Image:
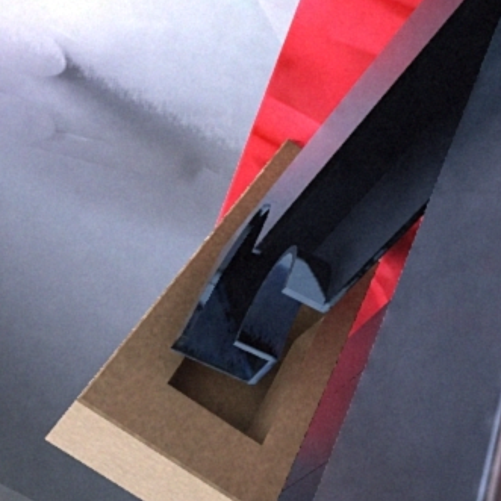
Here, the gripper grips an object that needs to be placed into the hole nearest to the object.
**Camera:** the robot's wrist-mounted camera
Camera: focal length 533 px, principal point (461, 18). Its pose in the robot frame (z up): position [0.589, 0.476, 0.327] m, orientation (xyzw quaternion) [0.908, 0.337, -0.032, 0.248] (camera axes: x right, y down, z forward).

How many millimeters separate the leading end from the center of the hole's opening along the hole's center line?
7 mm

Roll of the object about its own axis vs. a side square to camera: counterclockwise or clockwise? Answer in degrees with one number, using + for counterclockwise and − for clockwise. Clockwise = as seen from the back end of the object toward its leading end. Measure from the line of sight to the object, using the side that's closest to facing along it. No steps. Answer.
18.1

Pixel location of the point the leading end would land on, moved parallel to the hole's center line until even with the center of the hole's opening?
(227, 321)

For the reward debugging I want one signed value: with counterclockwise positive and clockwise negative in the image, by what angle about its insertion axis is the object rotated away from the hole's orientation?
8.5°

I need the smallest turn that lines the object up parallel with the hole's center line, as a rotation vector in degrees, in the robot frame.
[8, 0, -1]

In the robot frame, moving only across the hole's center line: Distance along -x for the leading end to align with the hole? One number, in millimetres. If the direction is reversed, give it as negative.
-10

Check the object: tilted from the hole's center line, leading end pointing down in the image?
yes

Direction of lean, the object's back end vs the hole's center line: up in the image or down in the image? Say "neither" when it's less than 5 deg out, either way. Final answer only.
up

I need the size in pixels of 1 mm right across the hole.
3.6

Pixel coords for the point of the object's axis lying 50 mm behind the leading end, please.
(335, 201)

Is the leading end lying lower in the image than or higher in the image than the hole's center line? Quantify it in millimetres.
higher, 4 mm

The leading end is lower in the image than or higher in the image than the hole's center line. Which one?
higher

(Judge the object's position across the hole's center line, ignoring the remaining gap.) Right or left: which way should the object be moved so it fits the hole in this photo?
right

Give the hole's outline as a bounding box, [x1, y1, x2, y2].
[166, 262, 325, 445]

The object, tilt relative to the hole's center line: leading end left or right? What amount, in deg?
left, 1.4 deg

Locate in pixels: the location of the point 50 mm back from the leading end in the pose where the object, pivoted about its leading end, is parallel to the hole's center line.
(325, 225)

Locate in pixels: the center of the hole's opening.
(255, 345)

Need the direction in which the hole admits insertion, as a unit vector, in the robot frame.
[0.00, -1.00, 0.00]

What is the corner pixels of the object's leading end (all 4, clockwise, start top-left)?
(222, 248), (289, 282), (253, 386), (169, 349)

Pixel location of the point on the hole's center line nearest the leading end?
(265, 336)

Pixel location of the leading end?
(236, 312)

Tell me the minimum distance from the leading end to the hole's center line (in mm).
10 mm
